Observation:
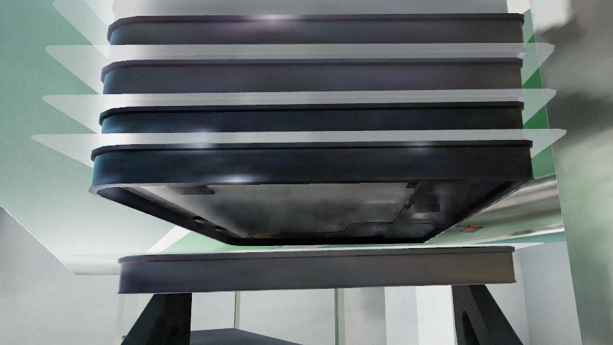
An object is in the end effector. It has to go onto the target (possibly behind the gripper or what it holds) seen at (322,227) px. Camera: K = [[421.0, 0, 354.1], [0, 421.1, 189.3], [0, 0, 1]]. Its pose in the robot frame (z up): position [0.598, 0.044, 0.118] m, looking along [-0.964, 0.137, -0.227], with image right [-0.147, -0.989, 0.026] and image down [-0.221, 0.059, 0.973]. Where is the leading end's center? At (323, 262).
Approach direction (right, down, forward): [-0.03, -0.97, 0.23]
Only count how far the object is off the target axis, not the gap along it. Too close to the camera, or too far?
Too far.
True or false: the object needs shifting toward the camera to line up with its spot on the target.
True
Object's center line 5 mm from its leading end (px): (323, 277)
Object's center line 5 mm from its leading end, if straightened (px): (323, 277)
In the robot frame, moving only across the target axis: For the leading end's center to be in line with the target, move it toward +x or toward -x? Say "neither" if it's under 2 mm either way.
+x
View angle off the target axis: 82 degrees
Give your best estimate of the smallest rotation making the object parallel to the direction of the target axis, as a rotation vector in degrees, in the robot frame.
[0, 1, 0]
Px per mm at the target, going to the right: 3.0
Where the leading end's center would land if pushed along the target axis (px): (323, 233)
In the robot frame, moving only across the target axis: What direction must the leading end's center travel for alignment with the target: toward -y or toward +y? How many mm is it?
-y, 3 mm
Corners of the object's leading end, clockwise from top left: (61, 254), (549, 241), (426, 266), (228, 271)
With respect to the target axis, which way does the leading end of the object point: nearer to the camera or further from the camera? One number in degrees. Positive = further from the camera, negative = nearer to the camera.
-1
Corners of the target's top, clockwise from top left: (60, 187), (542, 177), (425, 243), (231, 247)
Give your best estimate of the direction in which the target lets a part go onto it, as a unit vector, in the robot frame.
[0.00, 0.00, -1.00]
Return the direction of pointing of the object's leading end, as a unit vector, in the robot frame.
[0.01, 0.00, -1.00]
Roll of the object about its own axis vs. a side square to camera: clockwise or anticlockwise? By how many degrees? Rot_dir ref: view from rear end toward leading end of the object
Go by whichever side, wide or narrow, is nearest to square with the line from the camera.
Anticlockwise, 2 degrees
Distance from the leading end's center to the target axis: 15 mm
